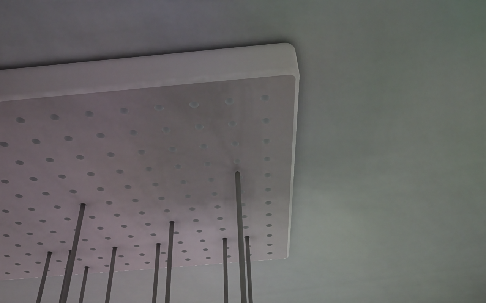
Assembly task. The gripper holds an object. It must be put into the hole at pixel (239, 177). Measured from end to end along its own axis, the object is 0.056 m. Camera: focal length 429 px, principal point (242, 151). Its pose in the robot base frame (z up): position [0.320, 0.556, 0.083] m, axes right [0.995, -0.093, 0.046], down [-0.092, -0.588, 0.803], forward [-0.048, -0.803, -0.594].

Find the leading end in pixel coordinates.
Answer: (237, 171)
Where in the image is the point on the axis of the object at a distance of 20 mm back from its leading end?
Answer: (240, 228)
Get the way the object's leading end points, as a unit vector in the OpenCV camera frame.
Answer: [-0.05, -0.89, 0.45]
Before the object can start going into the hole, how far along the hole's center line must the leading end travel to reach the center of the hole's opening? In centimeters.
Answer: 0.1 cm
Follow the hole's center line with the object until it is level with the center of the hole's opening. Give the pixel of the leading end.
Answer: (237, 169)
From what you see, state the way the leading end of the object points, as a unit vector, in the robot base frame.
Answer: [0.01, 0.16, -0.99]
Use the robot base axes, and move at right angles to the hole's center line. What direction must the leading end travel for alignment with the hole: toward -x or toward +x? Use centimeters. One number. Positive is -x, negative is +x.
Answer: 0.0
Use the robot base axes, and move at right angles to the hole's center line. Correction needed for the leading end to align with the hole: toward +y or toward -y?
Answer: -y
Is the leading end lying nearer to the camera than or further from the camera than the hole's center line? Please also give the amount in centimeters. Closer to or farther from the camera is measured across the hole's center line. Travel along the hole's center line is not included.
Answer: Nearer, 0.5 cm
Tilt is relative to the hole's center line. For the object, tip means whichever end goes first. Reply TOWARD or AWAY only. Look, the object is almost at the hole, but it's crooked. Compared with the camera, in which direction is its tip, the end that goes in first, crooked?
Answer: TOWARD
